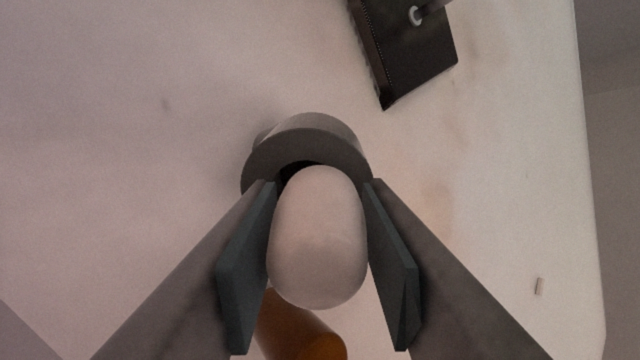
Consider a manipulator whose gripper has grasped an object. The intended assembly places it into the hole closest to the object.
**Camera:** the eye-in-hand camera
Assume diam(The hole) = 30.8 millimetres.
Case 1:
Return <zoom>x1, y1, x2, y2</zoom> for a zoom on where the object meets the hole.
<zoom>180, 70, 430, 320</zoom>
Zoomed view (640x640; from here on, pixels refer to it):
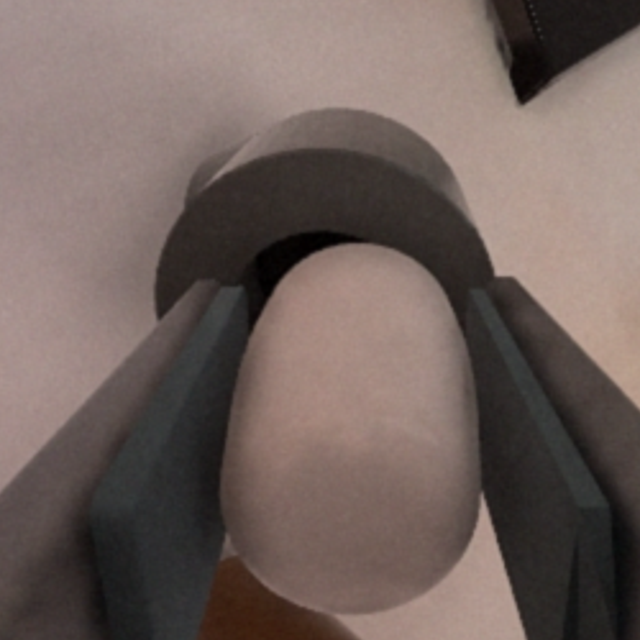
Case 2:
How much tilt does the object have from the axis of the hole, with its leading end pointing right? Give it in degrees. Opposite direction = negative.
0
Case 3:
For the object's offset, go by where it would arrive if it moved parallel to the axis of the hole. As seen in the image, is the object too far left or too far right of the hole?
Too far right
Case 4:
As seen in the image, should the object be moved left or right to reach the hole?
Left
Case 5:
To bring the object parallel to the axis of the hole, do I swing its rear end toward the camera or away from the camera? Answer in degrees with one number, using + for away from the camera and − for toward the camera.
7
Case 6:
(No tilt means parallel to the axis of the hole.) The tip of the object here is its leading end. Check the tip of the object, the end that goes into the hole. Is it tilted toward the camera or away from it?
Away from it
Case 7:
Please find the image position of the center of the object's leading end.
(359, 335)
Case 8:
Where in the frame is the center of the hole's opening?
(325, 321)
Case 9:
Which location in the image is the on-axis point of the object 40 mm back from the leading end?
(349, 502)
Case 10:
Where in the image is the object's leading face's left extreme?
(264, 323)
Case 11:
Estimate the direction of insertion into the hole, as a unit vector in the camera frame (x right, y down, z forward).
[0.04, -0.42, 0.91]
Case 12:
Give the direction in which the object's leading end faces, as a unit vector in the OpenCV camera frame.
[0.02, -0.30, 0.95]
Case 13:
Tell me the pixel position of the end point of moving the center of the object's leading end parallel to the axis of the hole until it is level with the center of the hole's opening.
(360, 321)
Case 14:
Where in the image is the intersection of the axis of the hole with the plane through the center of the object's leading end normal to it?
(322, 334)
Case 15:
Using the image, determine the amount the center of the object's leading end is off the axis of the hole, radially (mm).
6 mm
